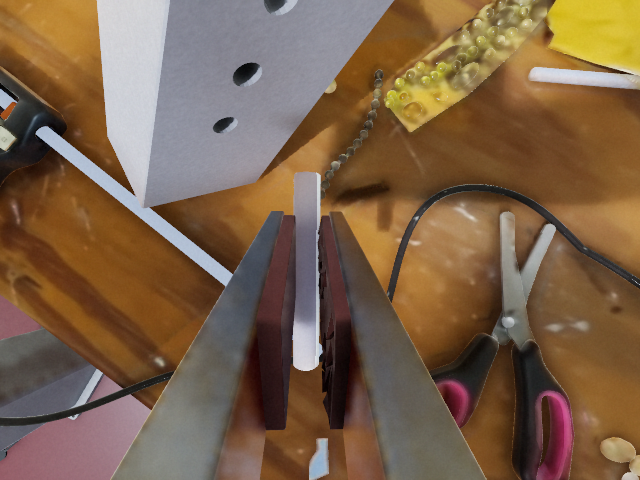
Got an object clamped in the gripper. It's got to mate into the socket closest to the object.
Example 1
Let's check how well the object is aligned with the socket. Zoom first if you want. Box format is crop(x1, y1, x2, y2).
crop(110, 0, 500, 390)
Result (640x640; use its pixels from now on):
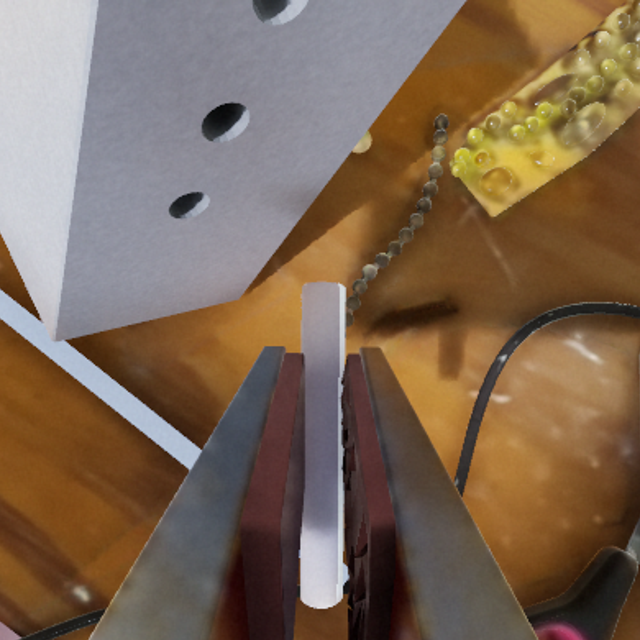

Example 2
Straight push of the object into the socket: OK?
No. Swing the object's rear end 28° to the right and 5° nearer to the camera, pivoting on its leading end. Move the object 2.3 mm to the left and 4.0 mm further from the camera. Then slide it straight in.

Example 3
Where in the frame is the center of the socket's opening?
(225, 123)

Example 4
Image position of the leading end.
(323, 285)

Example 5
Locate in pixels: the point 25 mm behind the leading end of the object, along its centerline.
(322, 435)

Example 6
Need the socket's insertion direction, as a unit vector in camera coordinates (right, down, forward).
[-0.45, -0.89, 0.05]

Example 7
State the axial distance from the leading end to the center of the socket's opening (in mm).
35.1

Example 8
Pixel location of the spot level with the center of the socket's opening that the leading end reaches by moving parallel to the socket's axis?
(230, 102)

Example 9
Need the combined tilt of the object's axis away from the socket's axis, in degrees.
28
